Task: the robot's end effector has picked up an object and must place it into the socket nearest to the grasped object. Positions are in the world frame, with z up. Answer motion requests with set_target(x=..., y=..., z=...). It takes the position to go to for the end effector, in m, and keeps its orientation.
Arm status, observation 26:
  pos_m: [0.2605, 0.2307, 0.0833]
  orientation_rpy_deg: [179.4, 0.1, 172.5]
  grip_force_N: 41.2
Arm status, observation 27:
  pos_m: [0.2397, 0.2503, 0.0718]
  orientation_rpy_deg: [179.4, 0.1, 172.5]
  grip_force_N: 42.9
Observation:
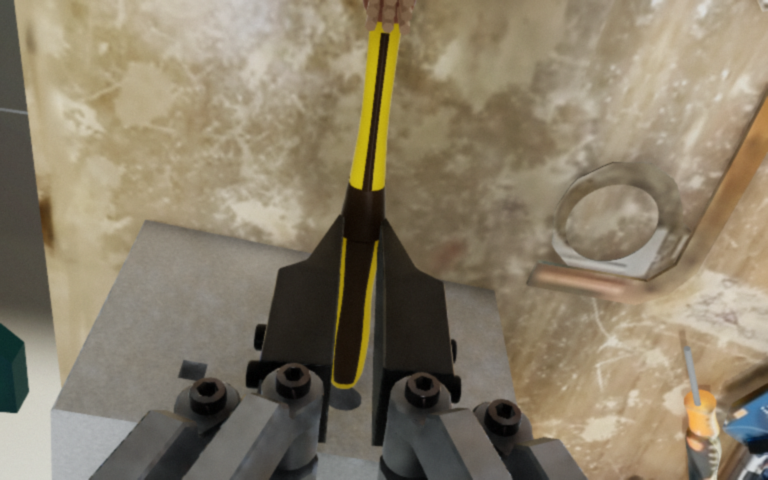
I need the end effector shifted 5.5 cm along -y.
set_target(x=0.2397, y=0.1953, z=0.0718)
